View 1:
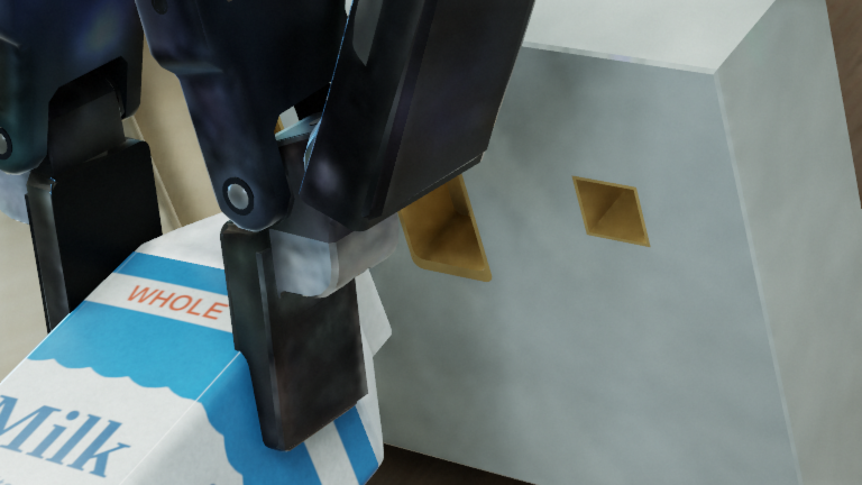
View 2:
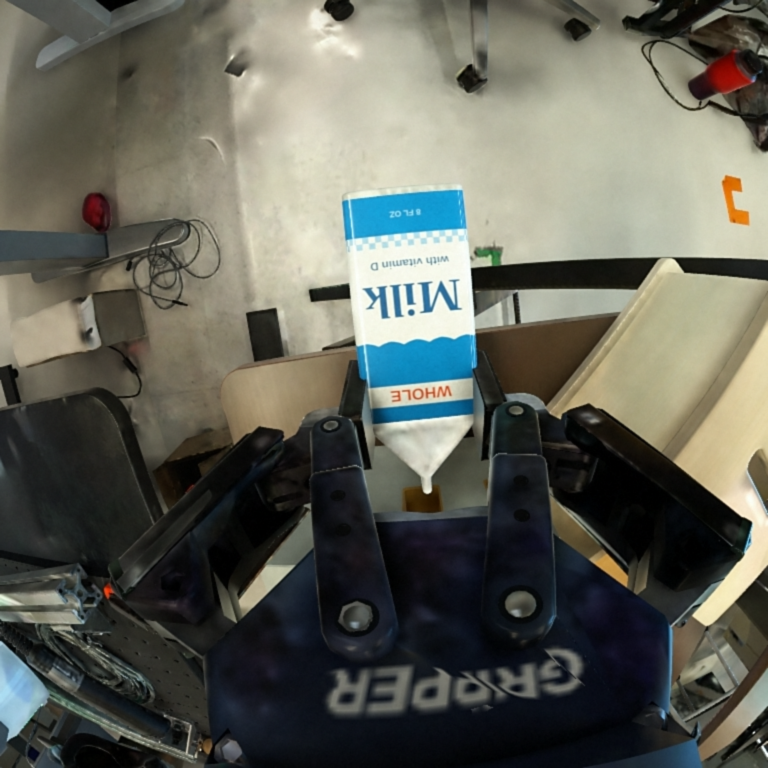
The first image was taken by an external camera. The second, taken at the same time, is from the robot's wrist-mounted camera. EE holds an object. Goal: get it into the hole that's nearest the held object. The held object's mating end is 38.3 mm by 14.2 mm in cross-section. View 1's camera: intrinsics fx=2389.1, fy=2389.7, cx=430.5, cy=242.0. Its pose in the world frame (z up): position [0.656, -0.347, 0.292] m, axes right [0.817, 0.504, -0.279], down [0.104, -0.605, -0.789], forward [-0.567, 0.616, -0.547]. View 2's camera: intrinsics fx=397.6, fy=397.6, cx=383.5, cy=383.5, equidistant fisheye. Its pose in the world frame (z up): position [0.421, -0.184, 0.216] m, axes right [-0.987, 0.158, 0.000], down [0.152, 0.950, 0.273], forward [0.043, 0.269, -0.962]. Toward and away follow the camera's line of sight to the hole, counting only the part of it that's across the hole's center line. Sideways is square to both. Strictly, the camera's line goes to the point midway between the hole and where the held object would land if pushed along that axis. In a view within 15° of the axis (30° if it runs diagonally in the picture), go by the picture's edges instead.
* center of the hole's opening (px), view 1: [423, 175]
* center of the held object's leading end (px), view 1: [357, 248]
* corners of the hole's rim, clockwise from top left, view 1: [358, 75], [432, 87], [487, 272], [415, 257]
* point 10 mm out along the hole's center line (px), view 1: [392, 210]
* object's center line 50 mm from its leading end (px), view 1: [178, 443]
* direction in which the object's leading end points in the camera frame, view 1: [0.54, -0.61, 0.57]
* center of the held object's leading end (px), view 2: [423, 471]
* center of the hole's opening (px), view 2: [422, 512]
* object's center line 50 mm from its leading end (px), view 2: [413, 349]
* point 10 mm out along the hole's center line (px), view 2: [421, 492]
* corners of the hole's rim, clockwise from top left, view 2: [404, 489], [437, 487], [445, 539], [404, 543]
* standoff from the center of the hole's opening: 18.8 mm
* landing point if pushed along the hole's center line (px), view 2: [427, 509]
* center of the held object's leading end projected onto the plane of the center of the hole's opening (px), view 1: [417, 183]
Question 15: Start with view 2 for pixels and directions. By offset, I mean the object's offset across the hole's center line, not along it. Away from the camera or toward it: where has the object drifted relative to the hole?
Away from it
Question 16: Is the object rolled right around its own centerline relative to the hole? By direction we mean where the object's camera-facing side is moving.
yes
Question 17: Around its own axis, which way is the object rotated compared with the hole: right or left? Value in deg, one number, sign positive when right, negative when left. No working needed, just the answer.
2
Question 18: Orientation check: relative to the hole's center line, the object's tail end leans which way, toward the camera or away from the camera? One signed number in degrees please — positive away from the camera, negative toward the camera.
1
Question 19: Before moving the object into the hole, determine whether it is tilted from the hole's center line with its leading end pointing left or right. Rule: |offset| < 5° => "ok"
ok
